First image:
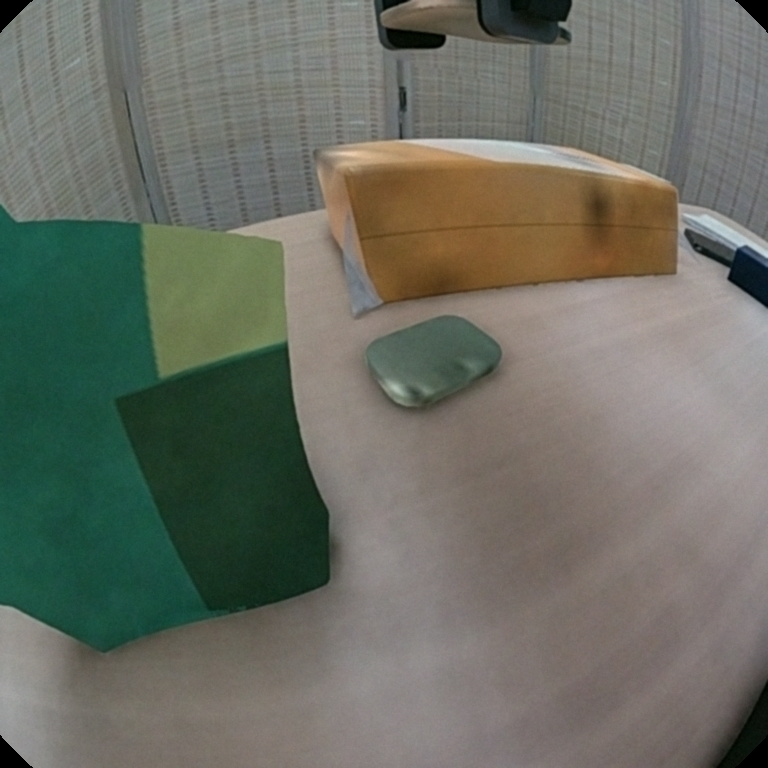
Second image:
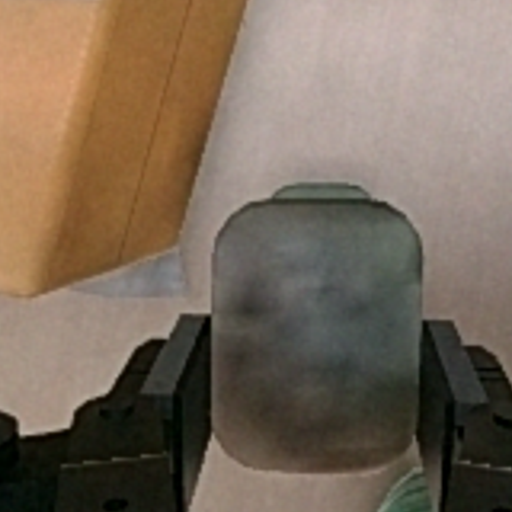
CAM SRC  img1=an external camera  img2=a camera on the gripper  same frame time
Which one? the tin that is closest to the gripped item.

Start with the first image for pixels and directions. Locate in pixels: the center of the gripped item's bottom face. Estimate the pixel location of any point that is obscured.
[479, 28]
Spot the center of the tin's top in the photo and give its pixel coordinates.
[434, 349]
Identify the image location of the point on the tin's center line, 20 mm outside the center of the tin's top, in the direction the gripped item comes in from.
[436, 307]
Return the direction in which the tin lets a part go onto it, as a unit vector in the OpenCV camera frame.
[0.04, 0.71, 0.70]
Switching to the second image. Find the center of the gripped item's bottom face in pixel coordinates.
[315, 334]
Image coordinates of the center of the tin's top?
[319, 262]
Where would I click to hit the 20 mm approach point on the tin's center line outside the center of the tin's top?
[318, 276]
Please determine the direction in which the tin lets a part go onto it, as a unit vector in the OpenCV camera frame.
[0.03, -0.13, 0.99]
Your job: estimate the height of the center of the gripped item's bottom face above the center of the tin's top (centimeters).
11.89
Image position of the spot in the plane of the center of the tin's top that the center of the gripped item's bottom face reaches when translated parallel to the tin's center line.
[326, 225]
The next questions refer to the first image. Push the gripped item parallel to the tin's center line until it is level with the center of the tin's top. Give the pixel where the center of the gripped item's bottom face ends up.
[461, 341]
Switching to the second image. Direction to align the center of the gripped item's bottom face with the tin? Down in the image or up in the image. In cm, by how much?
1.27 cm down
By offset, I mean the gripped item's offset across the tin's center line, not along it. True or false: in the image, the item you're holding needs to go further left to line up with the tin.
True
